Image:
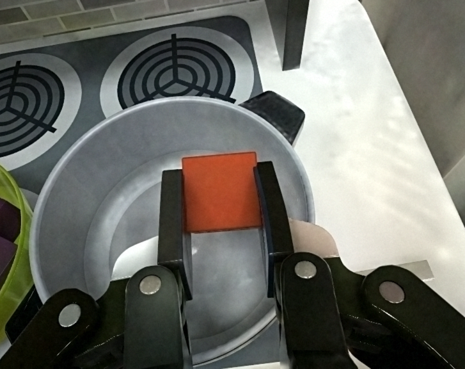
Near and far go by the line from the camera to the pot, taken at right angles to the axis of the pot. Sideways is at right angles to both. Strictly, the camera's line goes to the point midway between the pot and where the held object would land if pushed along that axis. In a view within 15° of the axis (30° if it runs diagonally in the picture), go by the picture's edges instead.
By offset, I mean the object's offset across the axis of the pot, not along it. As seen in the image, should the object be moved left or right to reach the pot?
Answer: Left
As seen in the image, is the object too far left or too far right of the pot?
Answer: Too far right
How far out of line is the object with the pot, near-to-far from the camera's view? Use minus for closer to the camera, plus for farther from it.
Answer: -13.4 mm
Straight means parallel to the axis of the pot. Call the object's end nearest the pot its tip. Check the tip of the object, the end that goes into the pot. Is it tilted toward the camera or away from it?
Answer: Away from it
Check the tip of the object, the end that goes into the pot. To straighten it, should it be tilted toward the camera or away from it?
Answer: Toward the camera
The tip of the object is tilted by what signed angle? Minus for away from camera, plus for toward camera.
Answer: -18°
